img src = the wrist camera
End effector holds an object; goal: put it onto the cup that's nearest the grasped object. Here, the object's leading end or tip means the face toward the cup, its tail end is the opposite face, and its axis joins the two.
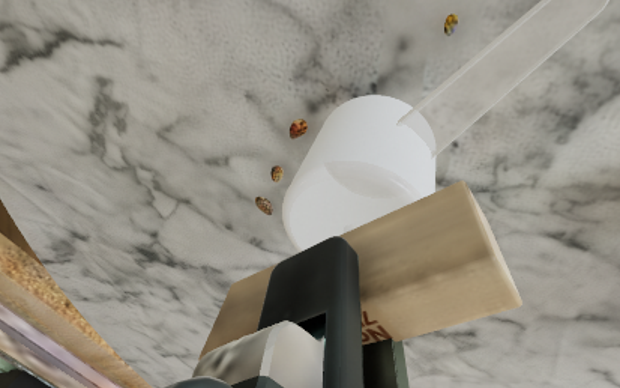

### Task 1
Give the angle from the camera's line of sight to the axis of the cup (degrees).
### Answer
45 degrees
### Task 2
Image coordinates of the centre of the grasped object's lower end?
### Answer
(343, 255)
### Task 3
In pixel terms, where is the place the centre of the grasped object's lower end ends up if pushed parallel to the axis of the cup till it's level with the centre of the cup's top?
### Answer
(348, 240)
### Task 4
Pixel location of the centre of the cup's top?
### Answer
(352, 233)
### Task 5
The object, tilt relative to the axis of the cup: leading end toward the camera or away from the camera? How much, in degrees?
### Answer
away, 4 degrees
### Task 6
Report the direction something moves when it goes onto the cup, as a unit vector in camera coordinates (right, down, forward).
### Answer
[0.23, -0.57, 0.78]
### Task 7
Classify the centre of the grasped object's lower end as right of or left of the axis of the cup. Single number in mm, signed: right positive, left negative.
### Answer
-0.6
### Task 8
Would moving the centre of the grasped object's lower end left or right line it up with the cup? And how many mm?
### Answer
right, 0.6 mm
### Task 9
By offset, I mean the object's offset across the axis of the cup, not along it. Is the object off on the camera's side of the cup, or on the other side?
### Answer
the other side
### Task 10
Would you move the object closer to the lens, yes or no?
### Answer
Yes
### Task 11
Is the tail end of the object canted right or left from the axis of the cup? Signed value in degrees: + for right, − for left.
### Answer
7
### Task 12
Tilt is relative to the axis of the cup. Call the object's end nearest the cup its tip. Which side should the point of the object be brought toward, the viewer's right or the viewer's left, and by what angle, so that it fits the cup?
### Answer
The viewer's right, 7°
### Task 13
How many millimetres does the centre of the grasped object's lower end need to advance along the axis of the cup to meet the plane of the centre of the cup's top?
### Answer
6.1 mm
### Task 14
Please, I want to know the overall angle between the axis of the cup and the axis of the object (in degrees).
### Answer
8 degrees
